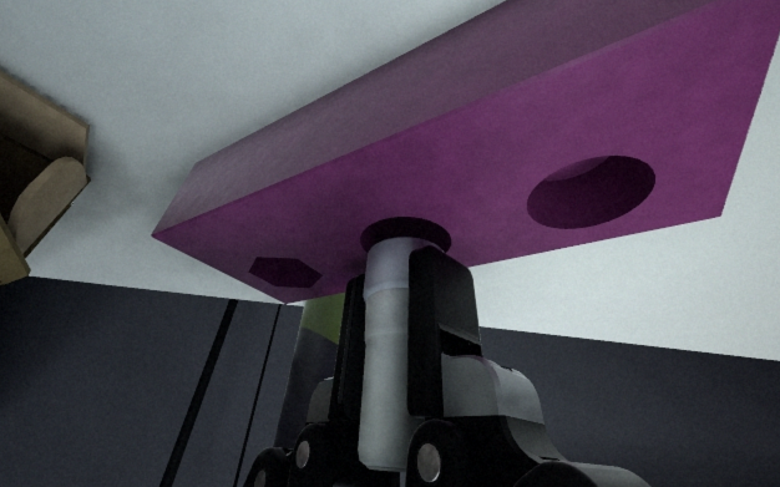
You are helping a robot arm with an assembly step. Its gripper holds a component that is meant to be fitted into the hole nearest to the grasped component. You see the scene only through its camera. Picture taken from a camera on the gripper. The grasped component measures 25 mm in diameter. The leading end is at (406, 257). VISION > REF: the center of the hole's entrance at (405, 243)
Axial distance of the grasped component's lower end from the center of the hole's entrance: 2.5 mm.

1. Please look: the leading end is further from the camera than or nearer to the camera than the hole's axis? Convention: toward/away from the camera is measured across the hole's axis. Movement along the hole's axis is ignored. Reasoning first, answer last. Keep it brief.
Leading end at (406, 257), hole at (405, 243)
Gap along the axis ≈ 2.5 mm
Pushed straight in, it lands at (406, 250)
Its miss has a component of 7.3 px further from the camera
Scale that way ≈ 1.61 px/mm
Offset = 7.3 / 1.61 = 4.5 mm
Final answer: Further
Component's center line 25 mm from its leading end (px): (404, 340)
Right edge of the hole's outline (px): (451, 244)
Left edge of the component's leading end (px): (367, 256)
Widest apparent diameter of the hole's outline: 91 px
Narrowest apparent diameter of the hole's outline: 48 px
